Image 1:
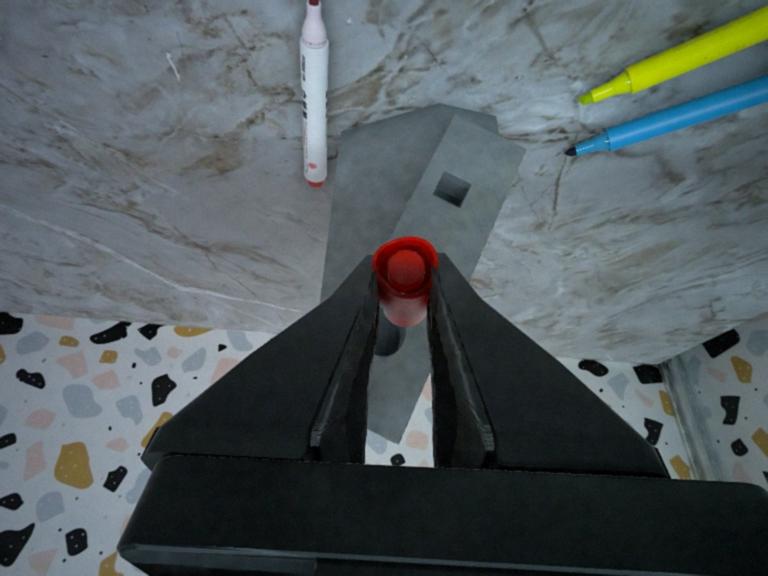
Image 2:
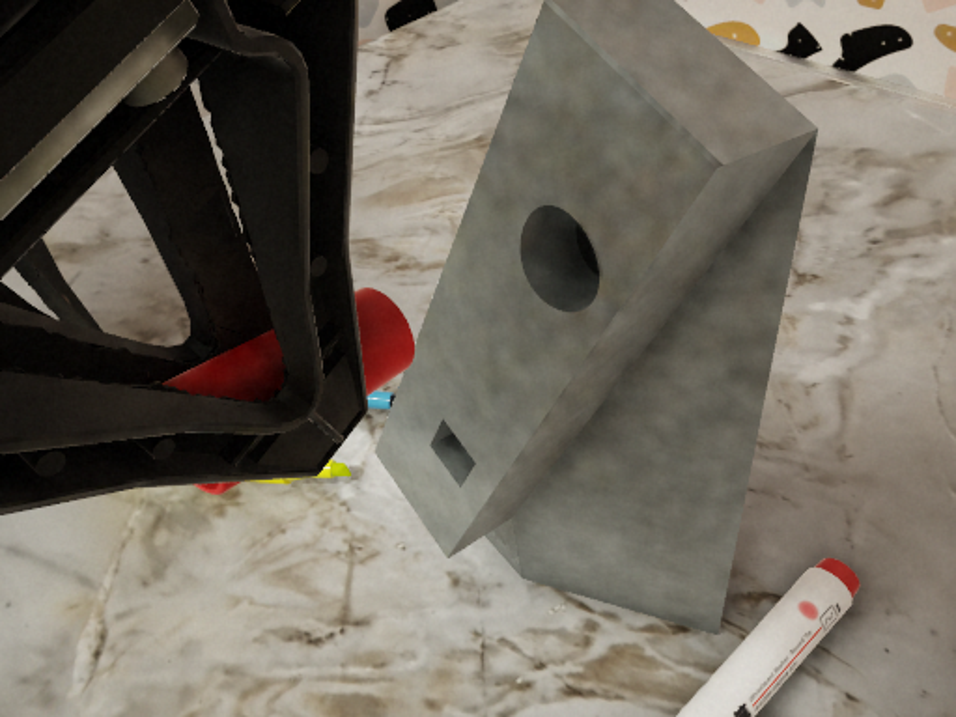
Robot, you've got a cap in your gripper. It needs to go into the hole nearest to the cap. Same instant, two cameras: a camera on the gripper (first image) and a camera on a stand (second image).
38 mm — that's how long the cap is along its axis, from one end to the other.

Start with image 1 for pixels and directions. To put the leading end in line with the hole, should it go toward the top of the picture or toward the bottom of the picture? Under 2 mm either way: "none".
none
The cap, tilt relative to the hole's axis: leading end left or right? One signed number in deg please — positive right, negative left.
10
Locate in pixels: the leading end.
(405, 304)
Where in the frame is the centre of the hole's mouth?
(382, 331)
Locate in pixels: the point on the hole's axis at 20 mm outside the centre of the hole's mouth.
(388, 320)
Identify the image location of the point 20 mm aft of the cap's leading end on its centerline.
(405, 286)
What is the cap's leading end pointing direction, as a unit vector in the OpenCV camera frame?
[0.05, 0.31, 0.95]
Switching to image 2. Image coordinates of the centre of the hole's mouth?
(557, 261)
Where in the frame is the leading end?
(381, 330)
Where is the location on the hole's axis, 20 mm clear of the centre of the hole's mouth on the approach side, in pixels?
(477, 294)
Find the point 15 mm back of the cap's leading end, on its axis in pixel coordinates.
(312, 370)
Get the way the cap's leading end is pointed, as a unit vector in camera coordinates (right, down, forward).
[0.64, -0.44, 0.63]
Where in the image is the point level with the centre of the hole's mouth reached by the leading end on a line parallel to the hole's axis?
(545, 262)
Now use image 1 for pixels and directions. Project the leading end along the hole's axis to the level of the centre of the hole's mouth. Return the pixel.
(389, 327)
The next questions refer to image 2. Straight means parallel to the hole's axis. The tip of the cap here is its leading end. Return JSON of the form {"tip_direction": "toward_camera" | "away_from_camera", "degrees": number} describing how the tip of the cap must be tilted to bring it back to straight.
{"tip_direction": "toward_camera", "degrees": 8}
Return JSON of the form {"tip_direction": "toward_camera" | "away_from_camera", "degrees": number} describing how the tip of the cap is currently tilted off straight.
{"tip_direction": "away_from_camera", "degrees": 8}
